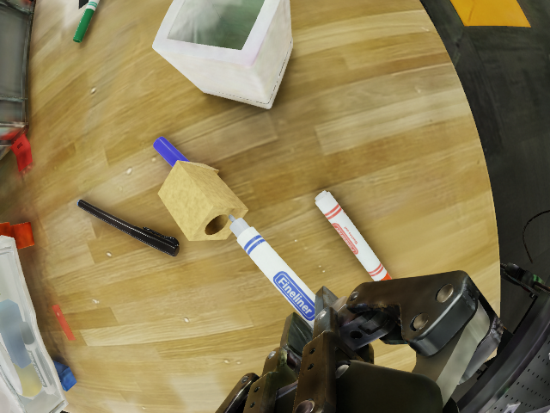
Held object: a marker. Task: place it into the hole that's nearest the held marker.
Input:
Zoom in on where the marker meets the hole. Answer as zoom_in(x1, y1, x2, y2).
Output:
zoom_in(180, 150, 310, 280)
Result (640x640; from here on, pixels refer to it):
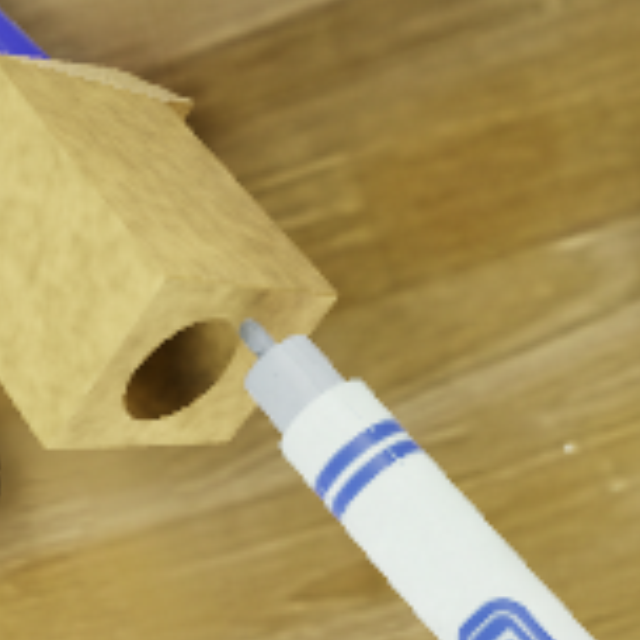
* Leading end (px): (243, 322)
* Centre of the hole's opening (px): (182, 370)
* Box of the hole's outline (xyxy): [123, 318, 239, 420]
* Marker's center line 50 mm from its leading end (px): (480, 600)
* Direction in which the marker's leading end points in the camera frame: [-0.65, -0.68, 0.33]
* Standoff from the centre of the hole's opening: 1 mm
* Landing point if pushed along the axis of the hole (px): (239, 318)
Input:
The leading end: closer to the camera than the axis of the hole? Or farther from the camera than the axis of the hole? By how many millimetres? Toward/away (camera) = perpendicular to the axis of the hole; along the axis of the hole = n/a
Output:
Closer, 1 mm
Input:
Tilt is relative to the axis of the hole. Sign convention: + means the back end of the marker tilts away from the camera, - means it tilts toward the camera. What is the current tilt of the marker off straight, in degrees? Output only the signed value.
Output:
+4
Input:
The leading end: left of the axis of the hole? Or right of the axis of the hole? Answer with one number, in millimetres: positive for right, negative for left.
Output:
11
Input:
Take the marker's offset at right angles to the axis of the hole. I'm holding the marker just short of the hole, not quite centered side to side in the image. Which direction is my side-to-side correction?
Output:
Leftward.
